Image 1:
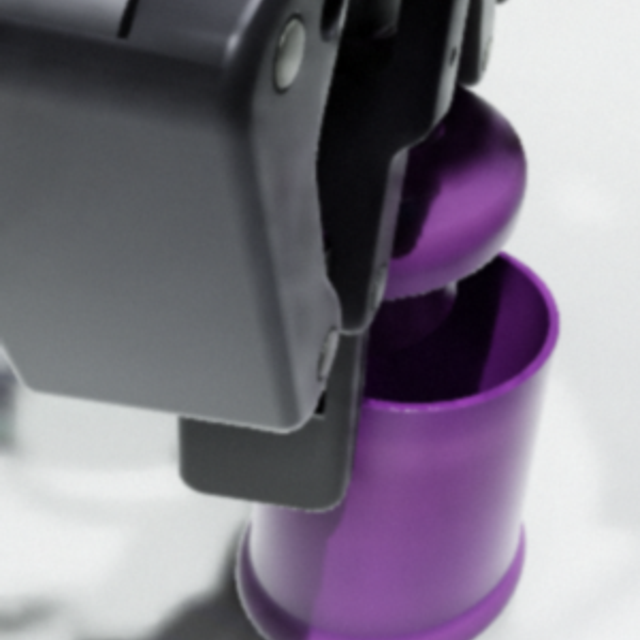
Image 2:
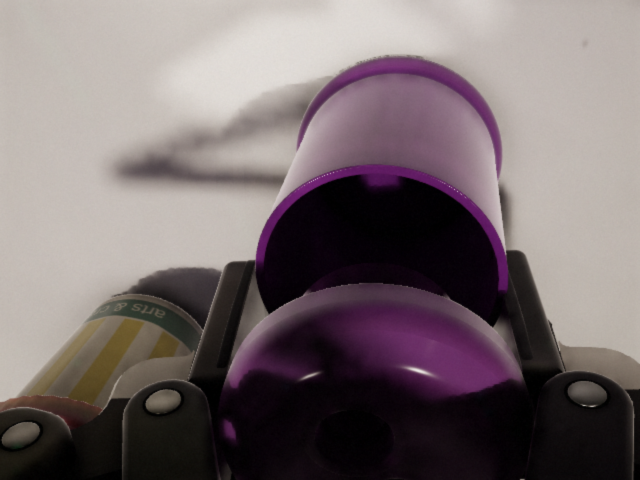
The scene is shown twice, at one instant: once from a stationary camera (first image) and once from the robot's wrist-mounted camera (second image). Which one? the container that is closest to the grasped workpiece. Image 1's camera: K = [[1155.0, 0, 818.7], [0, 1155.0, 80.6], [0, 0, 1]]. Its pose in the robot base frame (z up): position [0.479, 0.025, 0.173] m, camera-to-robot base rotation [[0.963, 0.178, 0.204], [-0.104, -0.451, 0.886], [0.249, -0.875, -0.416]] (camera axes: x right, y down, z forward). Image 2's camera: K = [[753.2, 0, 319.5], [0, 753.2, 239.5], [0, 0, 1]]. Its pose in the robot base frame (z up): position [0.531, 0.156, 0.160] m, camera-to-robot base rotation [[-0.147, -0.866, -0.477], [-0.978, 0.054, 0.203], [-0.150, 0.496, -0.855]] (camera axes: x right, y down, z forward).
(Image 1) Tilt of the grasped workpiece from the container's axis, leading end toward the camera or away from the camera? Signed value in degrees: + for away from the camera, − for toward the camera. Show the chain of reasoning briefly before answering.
If it were straight, the grasped workpiece would be seen about 52° from end-on
It's seen about 48° from end-on
Its rear end leans 52 - 48 = 4° toward the camera, so its leading end points away from the camera
Final answer: 4
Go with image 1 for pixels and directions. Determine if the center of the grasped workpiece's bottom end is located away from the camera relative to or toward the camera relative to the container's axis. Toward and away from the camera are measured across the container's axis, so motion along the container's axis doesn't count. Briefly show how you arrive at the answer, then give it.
Image 1: leading end at [356, 289], container at [419, 311]
Image 2: leading end at [375, 332], container at [378, 280]
Let g be the gap along the axis, d the offset away from image 1's camera, and s the offset to the right in image 1
s ≈ -9.4 mm
In image 1 it looks 2.7 mm out along the axis: 0.78 g + 0.63 d + 0.02 s = 2.7
In image 2 it looks 0.8 mm across the axis (right is positive): -0.93 d - 0.37 s = 0.8
Solving: g = 1.4 mm, d = 2.9 mm
Final answer: Away
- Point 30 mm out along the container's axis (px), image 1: [441, 145]
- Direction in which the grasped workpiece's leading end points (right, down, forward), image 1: [-0.23, 0.84, 0.48]
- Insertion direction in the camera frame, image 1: [-0.25, 0.87, 0.42]
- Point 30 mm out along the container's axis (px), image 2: [359, 401]
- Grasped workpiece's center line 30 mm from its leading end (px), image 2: [372, 466]
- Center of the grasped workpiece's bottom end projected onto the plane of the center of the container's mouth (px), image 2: [376, 327]
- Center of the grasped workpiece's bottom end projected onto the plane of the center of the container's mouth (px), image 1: [355, 296]
